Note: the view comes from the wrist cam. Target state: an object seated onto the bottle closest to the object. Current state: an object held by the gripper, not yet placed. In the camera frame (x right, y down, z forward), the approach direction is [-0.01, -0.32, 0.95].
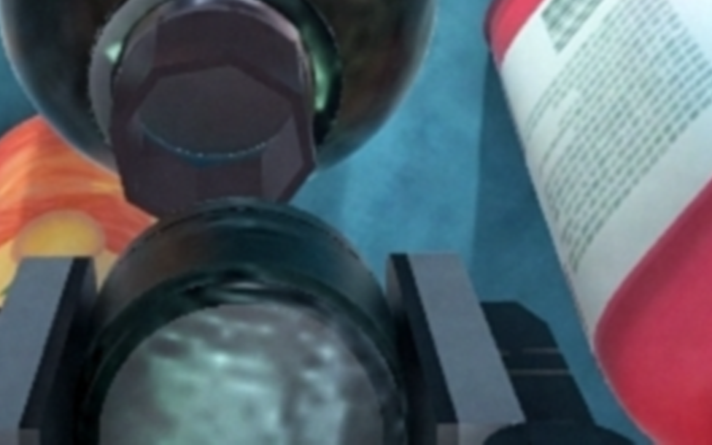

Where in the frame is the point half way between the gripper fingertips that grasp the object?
(242, 376)

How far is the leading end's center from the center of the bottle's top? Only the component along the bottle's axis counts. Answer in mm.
31.2 mm

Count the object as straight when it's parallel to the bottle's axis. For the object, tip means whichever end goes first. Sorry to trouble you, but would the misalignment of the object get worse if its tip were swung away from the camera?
Yes

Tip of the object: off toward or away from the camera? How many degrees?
Away, 9.2°

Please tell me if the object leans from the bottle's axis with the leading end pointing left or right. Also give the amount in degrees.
0.0 degrees

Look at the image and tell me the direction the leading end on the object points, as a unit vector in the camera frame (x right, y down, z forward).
[-0.01, -0.16, 0.99]

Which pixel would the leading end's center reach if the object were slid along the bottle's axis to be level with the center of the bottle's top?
(239, 182)

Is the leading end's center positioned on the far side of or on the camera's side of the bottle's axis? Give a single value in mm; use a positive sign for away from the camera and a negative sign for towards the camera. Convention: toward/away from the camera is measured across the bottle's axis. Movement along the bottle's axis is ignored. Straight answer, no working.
4.3

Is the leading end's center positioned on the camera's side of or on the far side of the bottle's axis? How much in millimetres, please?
Far side, 4.3 mm

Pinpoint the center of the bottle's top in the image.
(212, 148)

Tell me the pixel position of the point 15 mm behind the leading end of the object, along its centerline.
(241, 416)

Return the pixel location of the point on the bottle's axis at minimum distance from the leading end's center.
(208, 301)

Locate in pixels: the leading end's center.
(240, 340)
